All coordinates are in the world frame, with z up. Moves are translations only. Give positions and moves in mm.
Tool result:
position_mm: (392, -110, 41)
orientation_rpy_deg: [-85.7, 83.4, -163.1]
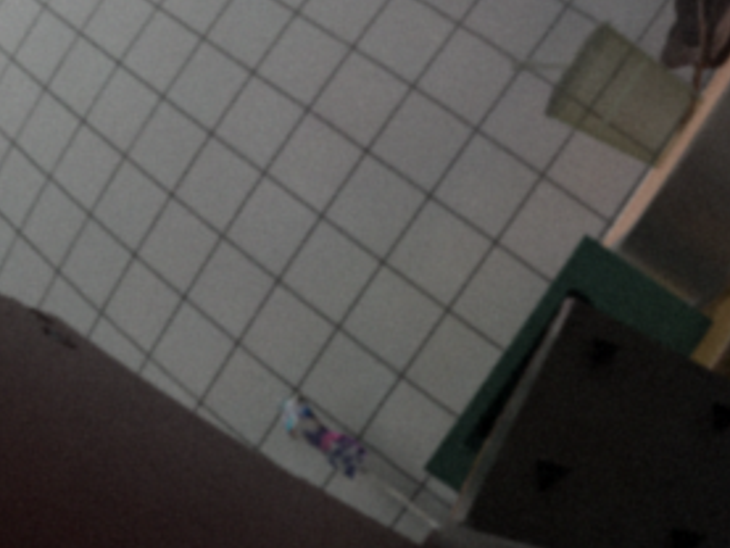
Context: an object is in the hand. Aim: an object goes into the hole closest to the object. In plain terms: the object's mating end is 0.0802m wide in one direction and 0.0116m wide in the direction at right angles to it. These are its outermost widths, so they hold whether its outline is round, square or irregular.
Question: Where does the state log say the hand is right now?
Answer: (392, -110, 41)
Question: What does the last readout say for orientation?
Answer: [-85.7, 83.4, -163.1]
